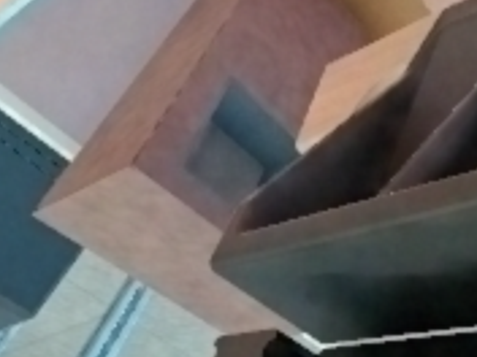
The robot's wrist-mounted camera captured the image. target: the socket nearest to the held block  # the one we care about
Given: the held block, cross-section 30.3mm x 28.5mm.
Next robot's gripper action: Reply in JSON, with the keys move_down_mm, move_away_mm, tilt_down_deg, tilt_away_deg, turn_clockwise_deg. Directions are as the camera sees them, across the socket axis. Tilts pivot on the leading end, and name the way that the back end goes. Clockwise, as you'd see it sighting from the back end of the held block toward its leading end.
{"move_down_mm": -5.8, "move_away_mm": 2.0, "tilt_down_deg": 0, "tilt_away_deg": 0, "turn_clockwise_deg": 0}
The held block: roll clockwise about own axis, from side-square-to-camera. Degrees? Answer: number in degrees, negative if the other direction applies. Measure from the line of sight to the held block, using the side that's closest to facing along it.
-34
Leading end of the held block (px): (347, 140)
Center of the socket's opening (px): (252, 157)
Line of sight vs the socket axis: 48°
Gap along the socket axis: 32.0 mm
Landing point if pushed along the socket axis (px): (256, 178)
